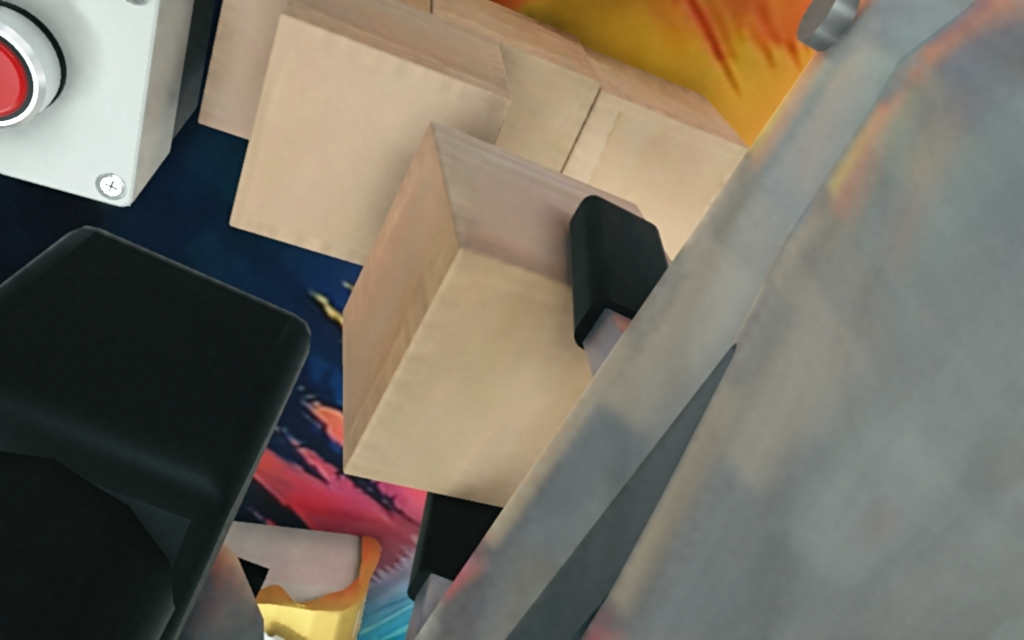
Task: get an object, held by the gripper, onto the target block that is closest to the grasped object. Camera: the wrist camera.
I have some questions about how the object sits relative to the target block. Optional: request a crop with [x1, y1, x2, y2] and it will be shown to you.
[220, 20, 750, 550]
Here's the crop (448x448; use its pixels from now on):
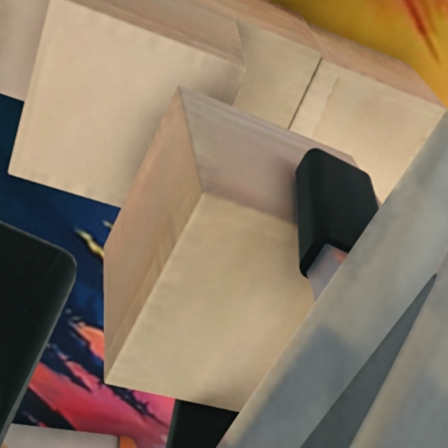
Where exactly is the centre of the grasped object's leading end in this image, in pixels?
[226, 201]
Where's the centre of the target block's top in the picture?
[250, 104]
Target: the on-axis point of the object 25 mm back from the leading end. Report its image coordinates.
[239, 247]
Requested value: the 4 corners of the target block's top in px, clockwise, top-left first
[234, 16], [324, 52], [264, 181], [181, 154]
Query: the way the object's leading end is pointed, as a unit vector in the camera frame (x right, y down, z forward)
[-0.17, -0.58, 0.79]
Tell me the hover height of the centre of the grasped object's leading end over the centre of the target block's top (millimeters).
71.7
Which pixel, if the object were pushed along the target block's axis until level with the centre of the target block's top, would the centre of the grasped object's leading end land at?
[216, 113]
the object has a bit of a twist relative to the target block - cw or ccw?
cw
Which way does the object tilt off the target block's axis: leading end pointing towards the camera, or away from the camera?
Towards
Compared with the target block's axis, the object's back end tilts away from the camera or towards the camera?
Away
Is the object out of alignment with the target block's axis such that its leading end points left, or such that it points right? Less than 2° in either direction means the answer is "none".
Left
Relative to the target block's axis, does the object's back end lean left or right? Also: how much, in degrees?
5° right
